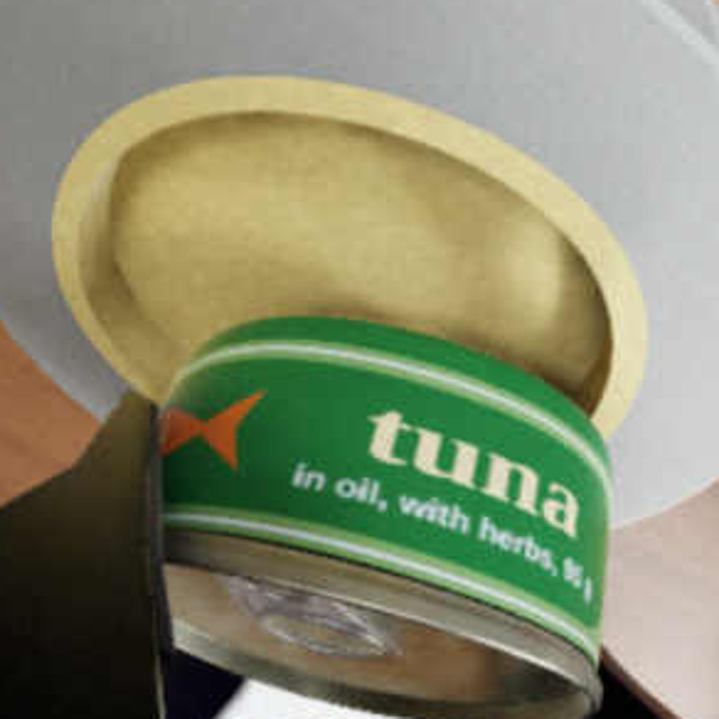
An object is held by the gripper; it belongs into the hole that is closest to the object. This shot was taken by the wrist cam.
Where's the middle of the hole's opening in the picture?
[328, 347]

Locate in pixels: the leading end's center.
[387, 452]

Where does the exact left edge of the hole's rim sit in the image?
[75, 265]

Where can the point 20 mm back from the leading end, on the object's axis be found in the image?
[357, 565]

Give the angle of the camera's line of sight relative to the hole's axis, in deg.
54.6

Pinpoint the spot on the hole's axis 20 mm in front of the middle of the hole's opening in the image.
[285, 471]

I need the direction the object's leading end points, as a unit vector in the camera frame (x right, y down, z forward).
[0.19, -0.74, 0.64]

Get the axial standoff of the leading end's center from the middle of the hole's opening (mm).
1.0

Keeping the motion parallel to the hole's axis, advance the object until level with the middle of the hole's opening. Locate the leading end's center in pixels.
[389, 447]

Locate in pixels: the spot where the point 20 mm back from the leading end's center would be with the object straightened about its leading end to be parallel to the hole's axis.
[359, 564]

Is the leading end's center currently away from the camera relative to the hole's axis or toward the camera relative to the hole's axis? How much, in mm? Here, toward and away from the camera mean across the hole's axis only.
22.1 mm away

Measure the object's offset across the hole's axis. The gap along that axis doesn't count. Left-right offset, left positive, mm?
-13.0 mm

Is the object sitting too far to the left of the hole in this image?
No

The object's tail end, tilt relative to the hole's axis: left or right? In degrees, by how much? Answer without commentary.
0.5 degrees left

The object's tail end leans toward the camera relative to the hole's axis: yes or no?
No

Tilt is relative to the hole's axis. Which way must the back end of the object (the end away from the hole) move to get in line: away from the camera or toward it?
Toward it
